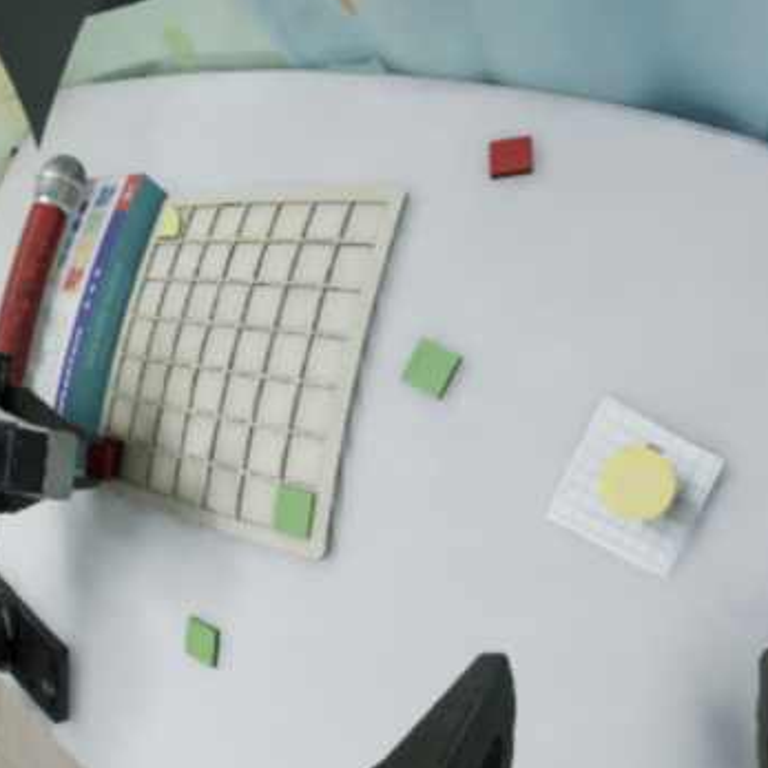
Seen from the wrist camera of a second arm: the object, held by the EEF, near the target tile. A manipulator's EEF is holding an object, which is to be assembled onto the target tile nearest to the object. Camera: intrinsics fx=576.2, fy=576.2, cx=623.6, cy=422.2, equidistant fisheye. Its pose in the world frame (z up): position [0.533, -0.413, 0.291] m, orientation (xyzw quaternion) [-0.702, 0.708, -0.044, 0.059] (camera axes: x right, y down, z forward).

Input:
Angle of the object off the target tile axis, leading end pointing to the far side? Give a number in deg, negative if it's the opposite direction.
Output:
2
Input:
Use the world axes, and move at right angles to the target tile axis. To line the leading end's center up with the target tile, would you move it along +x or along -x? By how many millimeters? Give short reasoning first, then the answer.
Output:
Move toward the bottom of the picture ≈ -4.2 mm, along [-1.00, 0.05, 0.00]
Move to the far side ≈ 6.7 mm, along [0.05, 1.00, 0.00]
x: -4.2 × -1.0 + 6.7 × 0.05 = 4.5 mm
Answer: +x, 4.5 mm
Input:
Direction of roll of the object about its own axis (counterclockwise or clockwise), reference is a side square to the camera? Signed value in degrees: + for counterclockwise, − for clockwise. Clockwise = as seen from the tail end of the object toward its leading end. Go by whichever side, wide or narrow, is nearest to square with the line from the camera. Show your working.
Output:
Across its leading end, its midline runs from (99, 480) to (103, 443)
Square to the camera, that would run from (100, 480) to (103, 443)
So it's rolled about 1° clockwise
Answer: -1
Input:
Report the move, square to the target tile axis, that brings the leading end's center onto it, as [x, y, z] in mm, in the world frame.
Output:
[4.5, 6.5, 0.0]
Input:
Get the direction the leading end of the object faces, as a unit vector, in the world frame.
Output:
[0.01, 0.03, -1.00]
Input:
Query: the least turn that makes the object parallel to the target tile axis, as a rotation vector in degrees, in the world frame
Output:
[-2, 0, 0]
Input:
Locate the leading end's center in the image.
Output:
(101, 462)
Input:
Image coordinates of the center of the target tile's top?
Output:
(108, 456)
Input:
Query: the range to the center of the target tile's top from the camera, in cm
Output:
45.0 cm
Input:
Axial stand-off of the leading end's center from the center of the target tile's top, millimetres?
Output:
11.8 mm
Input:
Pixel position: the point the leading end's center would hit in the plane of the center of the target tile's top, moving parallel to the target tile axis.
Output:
(113, 463)
